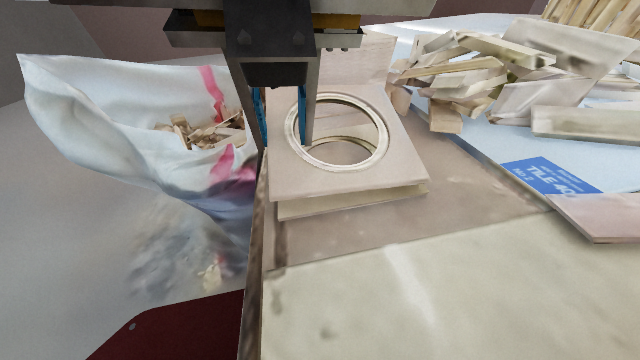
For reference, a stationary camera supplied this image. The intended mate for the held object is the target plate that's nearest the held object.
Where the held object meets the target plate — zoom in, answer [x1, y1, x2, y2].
[200, 0, 530, 330]
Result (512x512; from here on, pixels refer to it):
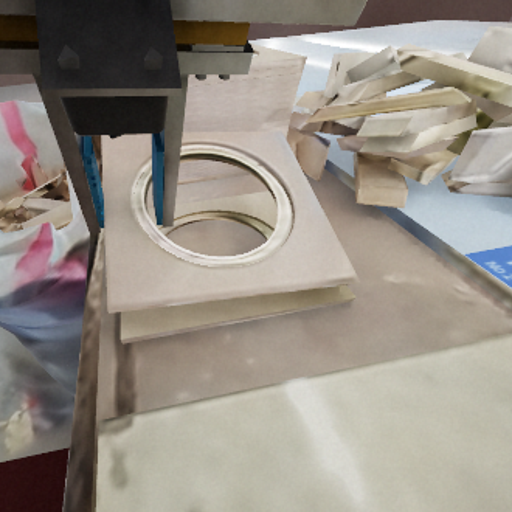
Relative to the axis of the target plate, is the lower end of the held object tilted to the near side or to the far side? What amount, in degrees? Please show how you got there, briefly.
If it were straight, the held object would be seen about 61° from end-on
It's seen about 46° from end-on
Its top leans 61 - 46 = 15° to the near side, so its lower end points to the far side
Answer: 15° to the far side
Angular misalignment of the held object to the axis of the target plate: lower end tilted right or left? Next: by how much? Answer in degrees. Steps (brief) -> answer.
Lower end at (212, 204)
10 mm back along its center line: (215, 191)
If it were straight, that would be at (212, 188)
The difference has a component of 3.1 px right
At about 1.79 px/mm, that's 3.1 / 1.79 = 1.7 mm
Its top leans asin(1.7 / 10) = 10° that way, so its lower end points left
Answer: 10° left
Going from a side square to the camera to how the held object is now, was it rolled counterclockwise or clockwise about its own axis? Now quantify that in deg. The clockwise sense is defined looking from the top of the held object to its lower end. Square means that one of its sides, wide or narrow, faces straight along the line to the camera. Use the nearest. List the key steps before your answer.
Across its lower end, its midline runs from (104, 211) to (309, 197)
Square to the camera, that would run from (110, 181) to (317, 227)
So it's rolled about 22° counterclockwise
Answer: 22° counterclockwise
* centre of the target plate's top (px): (213, 246)
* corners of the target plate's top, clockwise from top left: (119, 212), (269, 190), (357, 297), (119, 340)
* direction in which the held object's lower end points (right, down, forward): [-0.09, 0.50, 0.86]
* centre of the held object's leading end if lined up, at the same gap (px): (213, 203)
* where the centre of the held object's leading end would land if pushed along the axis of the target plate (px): (213, 247)
